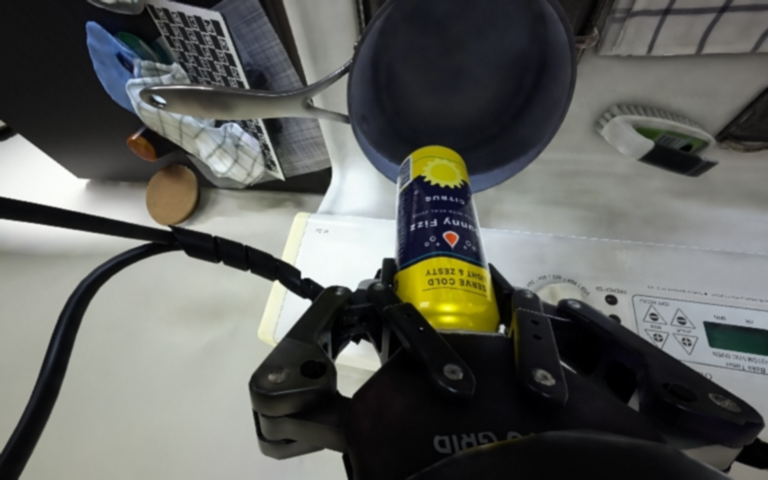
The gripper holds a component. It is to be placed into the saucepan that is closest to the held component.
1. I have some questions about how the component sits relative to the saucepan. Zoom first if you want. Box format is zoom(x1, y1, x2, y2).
zoom(220, 0, 650, 430)
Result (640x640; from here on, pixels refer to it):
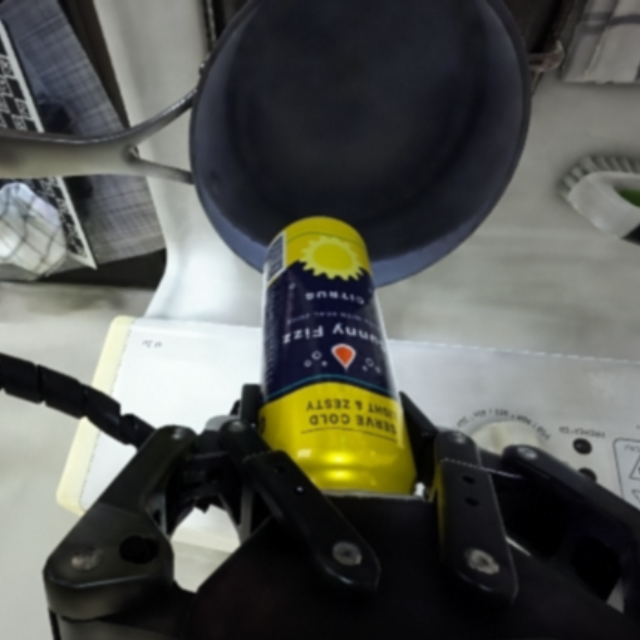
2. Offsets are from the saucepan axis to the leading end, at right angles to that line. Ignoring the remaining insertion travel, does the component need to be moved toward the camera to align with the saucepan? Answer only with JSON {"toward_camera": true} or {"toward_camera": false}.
{"toward_camera": true}
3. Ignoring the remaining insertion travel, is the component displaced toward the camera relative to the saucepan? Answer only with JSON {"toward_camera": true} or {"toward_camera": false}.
{"toward_camera": false}
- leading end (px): (313, 253)
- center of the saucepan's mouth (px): (338, 176)
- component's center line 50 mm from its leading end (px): (318, 316)
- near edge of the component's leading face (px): (317, 215)
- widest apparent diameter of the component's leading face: 88 px
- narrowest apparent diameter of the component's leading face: 70 px
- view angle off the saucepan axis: 27 deg
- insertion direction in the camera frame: [0.20, -0.79, 0.58]
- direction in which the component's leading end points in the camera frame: [0.06, -0.80, 0.60]
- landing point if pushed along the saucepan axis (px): (316, 233)
